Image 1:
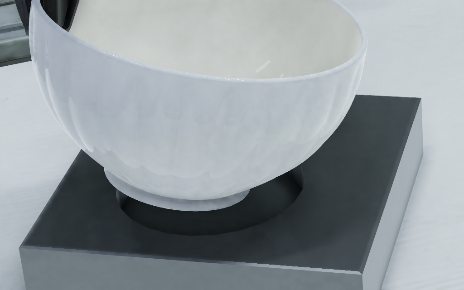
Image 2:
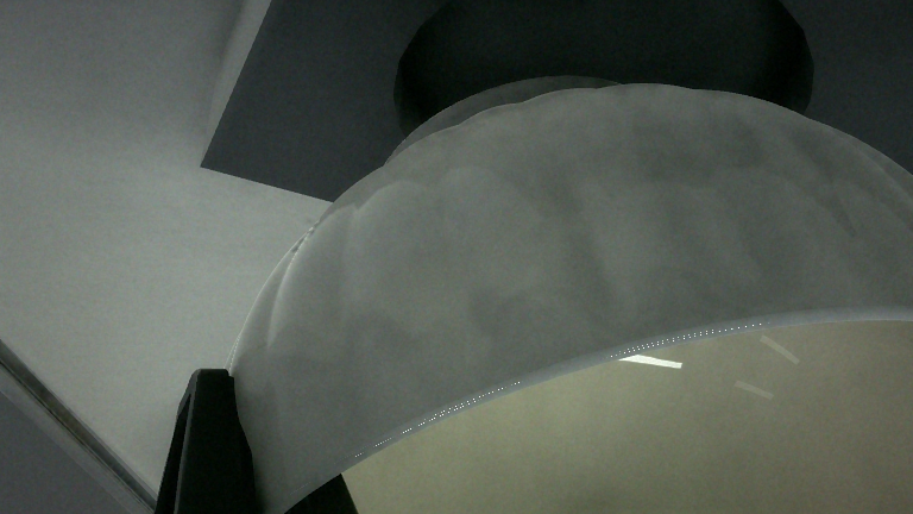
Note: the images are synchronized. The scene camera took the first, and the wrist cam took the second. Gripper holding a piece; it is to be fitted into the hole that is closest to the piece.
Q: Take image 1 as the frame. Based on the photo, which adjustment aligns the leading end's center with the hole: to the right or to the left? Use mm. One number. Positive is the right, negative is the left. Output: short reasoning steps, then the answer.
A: Leading end at [177, 176], hole at [210, 183]
Gap along the axis ≈ 10.7 mm
Pushed straight in, it lands at [180, 201]
Its miss has a component of 31.6 px to the left
Scale that way ≈ 2.67 px/mm
Offset = 31.6 / 2.67 = 11.8 mm
=> +11.8

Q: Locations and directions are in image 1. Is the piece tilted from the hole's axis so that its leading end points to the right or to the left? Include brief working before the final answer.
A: Leading end at [177, 176]
50 mm back along its center line: [195, 52]
If it were straight, that would be at [163, 57]
The difference has a component of 32.7 px to the right
At about 2.81 px/mm, that's 32.7 / 2.81 = 11.6 mm
Its tail end leans asin(11.6 / 50) = 13° that way, so its leading end points to the left
=> Left

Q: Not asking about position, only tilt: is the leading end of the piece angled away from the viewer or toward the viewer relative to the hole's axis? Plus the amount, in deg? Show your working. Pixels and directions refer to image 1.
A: If it were straight, the piece would be seen about 59° from end-on
It's seen about 64° from end-on
Its tail end leans 64 - 59 = 5° away from the viewer, so its leading end points toward the viewer
=> Toward, 5°

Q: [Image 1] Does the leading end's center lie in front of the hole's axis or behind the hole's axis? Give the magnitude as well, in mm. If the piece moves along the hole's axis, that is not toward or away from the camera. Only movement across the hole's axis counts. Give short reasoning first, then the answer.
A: Image 1: leading end at [177, 176], hole at [210, 183]
Image 2: leading end at [522, 185], hole at [599, 105]
Let g be the gap along the axis, d the offset away from image 1's camera, and s the offset to the right in image 1
s ≈ -11.8 mm
In image 1 it looks 3.6 mm out along the axis: 0.85 g + 0.52 d + 0.01 s = 3.6
In image 2 it looks 13.0 mm out along the axis: 0.78 g - 0.61 d + 0.15 s = 13.0
Solving: g = 10.8 mm, d = -10.4 mm
=> In front, 10.4 mm

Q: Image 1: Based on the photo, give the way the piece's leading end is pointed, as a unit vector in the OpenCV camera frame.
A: [-0.14, 0.90, 0.42]

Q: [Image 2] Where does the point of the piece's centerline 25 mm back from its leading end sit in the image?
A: [560, 303]

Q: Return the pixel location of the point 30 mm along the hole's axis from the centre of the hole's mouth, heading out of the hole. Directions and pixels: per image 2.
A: [606, 253]

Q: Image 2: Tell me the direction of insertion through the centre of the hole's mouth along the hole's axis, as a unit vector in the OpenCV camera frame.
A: [0.03, -0.86, 0.52]

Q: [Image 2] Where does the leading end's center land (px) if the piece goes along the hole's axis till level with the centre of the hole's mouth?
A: [522, 136]

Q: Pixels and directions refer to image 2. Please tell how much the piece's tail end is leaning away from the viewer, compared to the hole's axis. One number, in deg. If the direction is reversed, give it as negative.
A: -2

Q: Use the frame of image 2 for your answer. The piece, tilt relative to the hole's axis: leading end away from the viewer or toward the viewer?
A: Away
